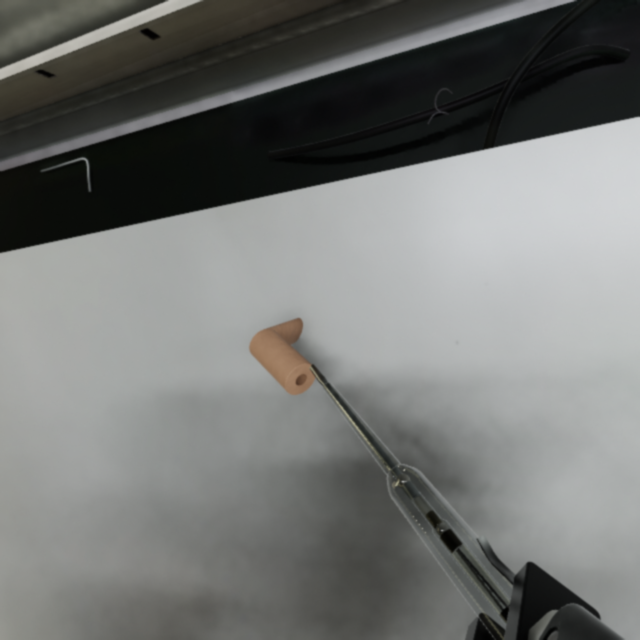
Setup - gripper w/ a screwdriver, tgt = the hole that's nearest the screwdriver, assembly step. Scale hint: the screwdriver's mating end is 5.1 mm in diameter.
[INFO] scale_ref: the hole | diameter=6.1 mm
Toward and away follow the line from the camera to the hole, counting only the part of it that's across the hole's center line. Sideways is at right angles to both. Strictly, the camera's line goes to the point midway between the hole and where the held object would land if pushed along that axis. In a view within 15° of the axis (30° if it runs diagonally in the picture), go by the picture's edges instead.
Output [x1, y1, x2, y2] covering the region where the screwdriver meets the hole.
[290, 330, 390, 430]
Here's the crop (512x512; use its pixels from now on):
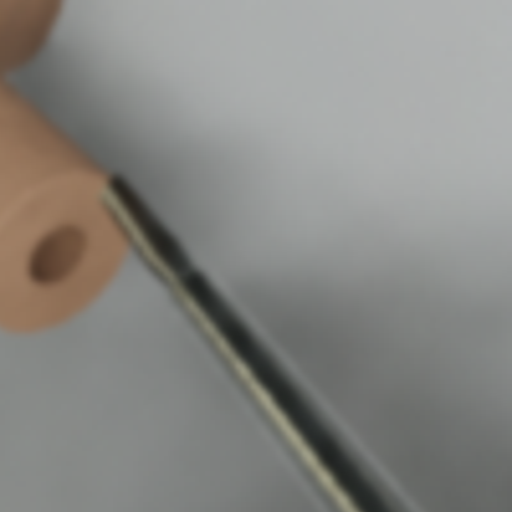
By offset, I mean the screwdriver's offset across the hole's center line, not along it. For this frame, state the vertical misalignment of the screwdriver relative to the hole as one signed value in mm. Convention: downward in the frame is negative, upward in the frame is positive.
+7 mm
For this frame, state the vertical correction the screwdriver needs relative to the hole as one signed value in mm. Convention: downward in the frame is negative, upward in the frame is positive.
-7 mm
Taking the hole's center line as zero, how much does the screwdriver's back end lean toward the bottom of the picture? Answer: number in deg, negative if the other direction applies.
6.6
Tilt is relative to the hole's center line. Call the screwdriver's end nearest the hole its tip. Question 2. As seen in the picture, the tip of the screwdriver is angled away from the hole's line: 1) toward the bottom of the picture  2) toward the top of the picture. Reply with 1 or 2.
2
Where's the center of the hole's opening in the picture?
x=57, y=255
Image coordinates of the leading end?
x=107, y=185
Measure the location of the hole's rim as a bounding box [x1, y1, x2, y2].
[28, 225, 86, 284]
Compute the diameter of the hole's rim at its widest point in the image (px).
69 px
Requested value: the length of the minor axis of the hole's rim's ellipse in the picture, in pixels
44 px
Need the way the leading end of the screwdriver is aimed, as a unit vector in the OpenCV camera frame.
[-0.52, -0.56, 0.65]
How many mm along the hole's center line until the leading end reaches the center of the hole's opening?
2 mm
